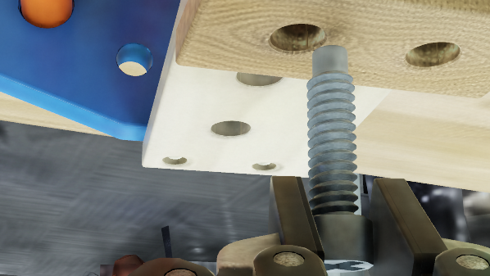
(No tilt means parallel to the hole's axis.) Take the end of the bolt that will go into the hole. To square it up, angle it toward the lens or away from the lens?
Away from the lens
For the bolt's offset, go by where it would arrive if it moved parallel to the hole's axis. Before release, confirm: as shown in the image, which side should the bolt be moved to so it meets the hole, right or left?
Left
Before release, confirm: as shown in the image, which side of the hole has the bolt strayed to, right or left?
Right
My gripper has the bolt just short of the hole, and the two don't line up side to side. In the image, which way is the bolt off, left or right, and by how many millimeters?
Right, 7.5 mm
